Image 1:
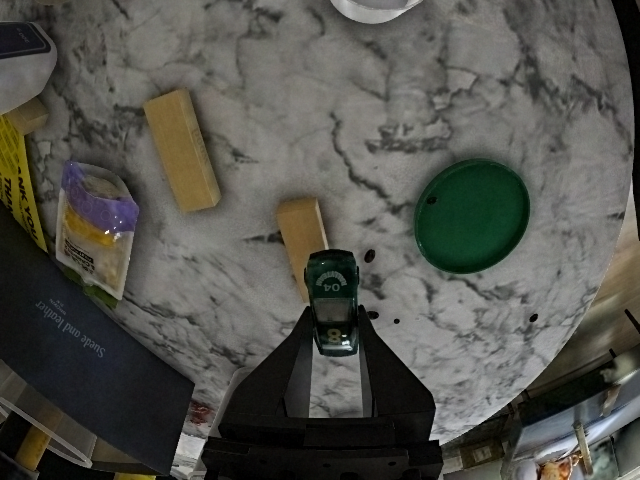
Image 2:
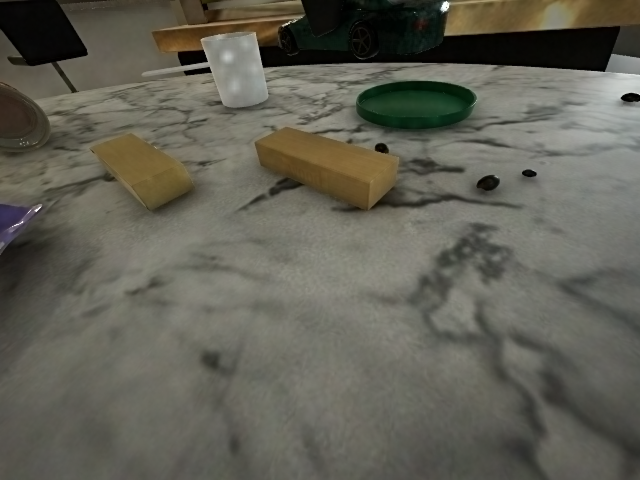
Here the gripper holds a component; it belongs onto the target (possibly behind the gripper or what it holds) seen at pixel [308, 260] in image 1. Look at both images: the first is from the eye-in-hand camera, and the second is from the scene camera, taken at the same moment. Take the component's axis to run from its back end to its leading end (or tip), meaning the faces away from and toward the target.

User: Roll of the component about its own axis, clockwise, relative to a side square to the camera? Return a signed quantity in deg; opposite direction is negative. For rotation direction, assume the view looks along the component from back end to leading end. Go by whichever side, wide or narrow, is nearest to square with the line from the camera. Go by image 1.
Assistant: -5

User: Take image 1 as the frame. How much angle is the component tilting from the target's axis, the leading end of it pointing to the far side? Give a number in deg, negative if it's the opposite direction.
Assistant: 0

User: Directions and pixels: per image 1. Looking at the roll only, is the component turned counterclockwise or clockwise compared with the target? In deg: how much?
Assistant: Clockwise, 6°

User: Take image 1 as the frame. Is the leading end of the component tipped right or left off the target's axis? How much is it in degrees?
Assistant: Right, 1°
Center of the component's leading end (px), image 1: [334, 295]
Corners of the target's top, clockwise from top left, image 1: [274, 213], [315, 205], [338, 299], [303, 303]
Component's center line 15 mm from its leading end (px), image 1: [333, 314]
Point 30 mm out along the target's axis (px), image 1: [305, 290]
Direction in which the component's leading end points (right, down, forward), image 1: [0.05, -0.53, 0.85]
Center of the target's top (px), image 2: [319, 148]
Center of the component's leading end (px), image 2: [340, 51]
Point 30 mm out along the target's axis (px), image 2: [313, 77]
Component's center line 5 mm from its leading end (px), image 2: [340, 35]
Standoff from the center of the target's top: 36 mm
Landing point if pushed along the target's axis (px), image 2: [341, 136]
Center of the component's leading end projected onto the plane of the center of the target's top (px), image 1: [334, 258]

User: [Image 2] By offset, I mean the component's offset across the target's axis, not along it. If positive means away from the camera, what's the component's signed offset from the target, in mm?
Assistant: +12 mm

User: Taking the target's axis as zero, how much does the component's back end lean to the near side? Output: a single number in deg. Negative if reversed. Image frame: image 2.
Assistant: 0
